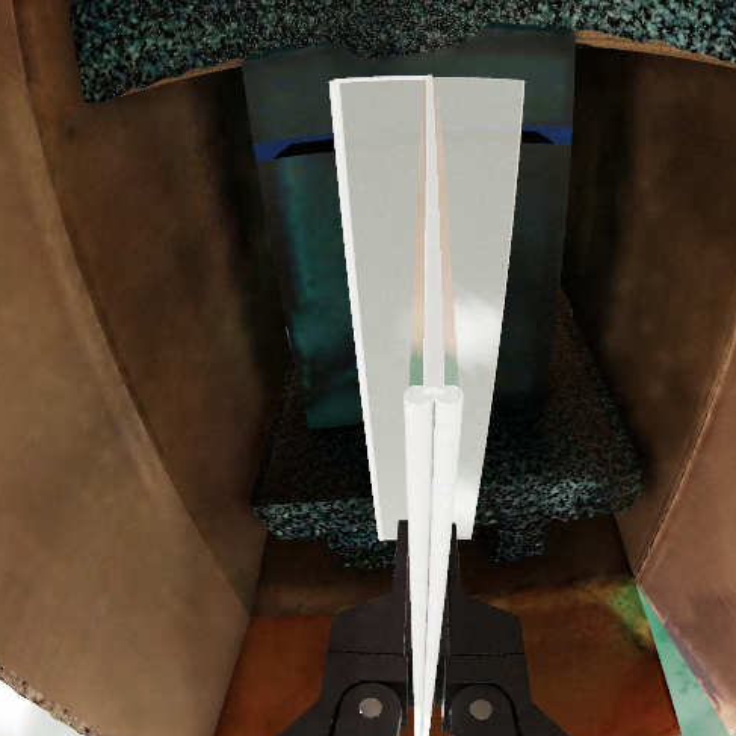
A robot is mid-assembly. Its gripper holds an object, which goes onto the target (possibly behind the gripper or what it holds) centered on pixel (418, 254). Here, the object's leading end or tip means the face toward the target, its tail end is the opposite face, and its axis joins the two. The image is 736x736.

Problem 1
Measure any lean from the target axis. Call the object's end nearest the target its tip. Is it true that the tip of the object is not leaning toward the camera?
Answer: No
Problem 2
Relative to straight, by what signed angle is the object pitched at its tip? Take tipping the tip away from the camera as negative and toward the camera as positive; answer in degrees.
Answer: +7°
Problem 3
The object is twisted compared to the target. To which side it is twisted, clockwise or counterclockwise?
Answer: Clockwise
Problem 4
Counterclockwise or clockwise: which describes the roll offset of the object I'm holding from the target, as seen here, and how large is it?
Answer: Clockwise, 2°.
